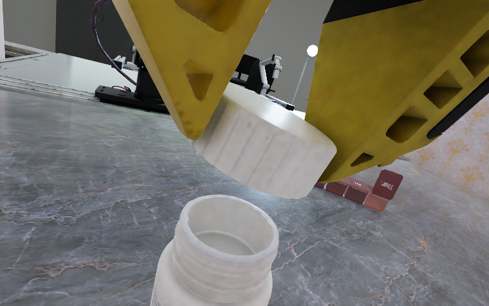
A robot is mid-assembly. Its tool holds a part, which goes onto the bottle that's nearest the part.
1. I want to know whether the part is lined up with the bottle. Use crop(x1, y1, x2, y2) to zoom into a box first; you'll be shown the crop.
crop(110, 36, 380, 306)
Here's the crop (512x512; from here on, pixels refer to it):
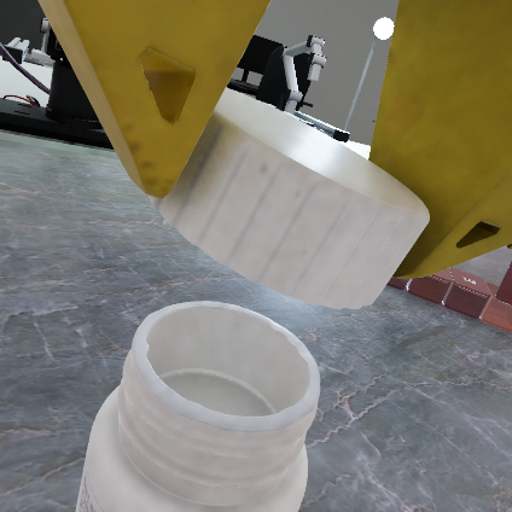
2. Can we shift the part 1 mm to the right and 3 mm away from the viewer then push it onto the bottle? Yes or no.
No. Swing the part's top 11° to the left, pivoting on its lower end. Then make that move, and guide it straight on.
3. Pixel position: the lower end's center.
x=265, y=222
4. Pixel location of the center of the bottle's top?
x=230, y=351
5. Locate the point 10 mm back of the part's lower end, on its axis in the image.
x=294, y=169
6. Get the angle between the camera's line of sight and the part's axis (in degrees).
71°
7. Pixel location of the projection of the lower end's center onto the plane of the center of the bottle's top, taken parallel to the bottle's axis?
x=222, y=358
